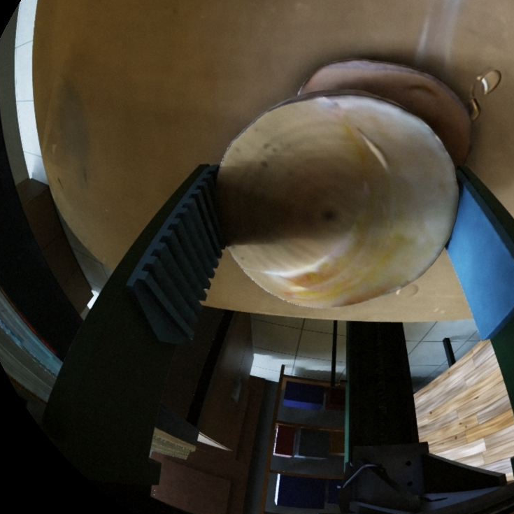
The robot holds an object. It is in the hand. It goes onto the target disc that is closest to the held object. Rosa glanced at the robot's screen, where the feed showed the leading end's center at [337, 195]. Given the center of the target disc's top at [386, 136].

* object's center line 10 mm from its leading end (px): [335, 208]
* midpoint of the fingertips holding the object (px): [333, 197]
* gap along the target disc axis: 14.7 mm
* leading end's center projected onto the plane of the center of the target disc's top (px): [338, 178]
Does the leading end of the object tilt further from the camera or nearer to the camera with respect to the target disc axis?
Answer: further
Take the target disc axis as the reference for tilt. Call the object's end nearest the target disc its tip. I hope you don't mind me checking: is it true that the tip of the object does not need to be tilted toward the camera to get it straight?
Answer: No
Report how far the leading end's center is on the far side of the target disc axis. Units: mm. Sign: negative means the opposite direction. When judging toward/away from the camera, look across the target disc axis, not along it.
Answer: 13.8
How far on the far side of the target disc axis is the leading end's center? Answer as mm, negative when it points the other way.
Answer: 13.8
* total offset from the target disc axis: 24.8 mm
